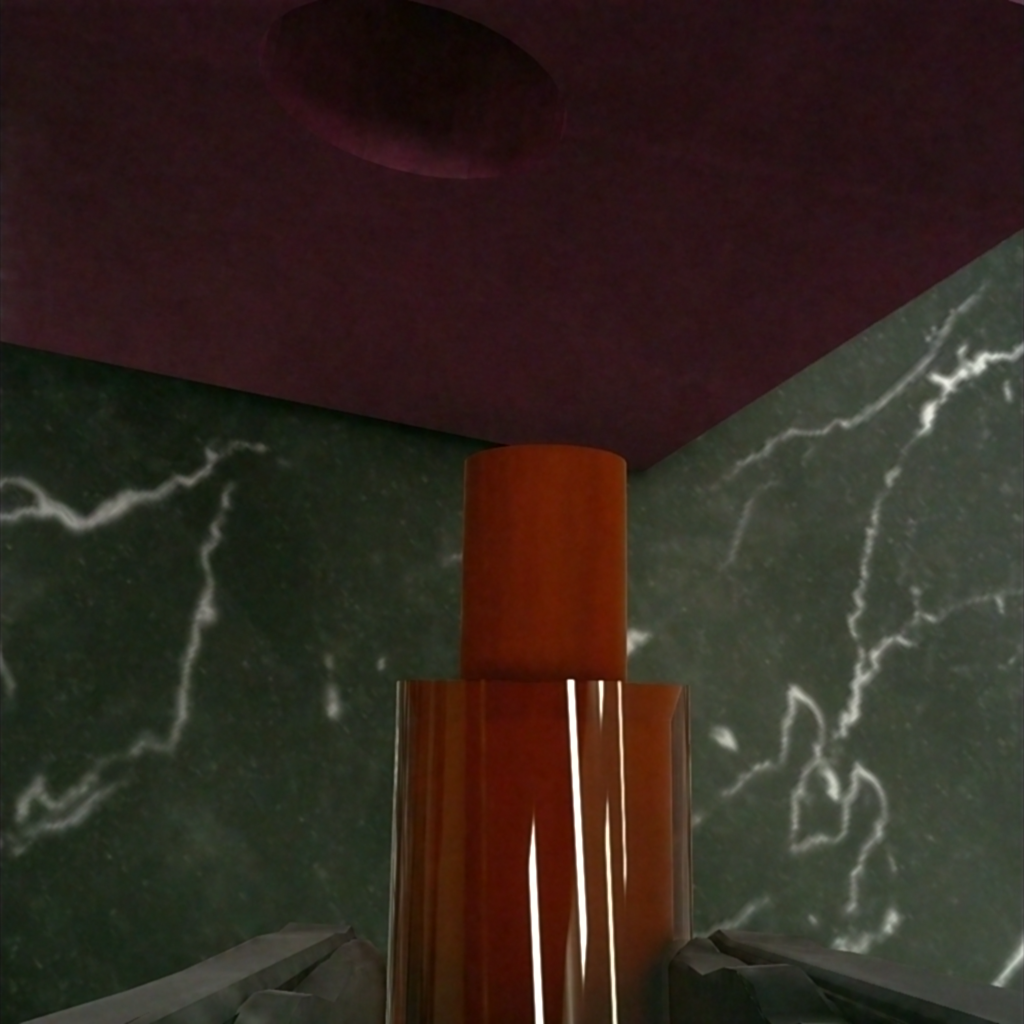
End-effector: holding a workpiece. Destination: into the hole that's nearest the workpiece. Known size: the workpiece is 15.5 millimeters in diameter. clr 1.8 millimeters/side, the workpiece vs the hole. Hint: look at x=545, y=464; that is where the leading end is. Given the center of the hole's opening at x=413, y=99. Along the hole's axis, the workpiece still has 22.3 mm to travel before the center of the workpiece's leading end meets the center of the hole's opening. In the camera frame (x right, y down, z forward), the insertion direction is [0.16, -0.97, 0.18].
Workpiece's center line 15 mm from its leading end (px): x=542, y=738
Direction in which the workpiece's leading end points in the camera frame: [0.02, -0.98, 0.18]
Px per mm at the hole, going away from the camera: 8.7
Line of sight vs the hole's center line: 59.9 degrees
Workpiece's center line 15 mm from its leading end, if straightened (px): x=501, y=734
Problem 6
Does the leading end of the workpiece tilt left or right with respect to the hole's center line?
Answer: Left
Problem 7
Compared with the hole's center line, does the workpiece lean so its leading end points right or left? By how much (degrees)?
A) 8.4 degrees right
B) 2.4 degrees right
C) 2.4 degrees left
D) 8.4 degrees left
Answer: D
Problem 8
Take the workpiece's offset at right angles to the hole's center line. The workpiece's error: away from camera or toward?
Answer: Toward the camera.
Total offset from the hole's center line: 12.0 mm
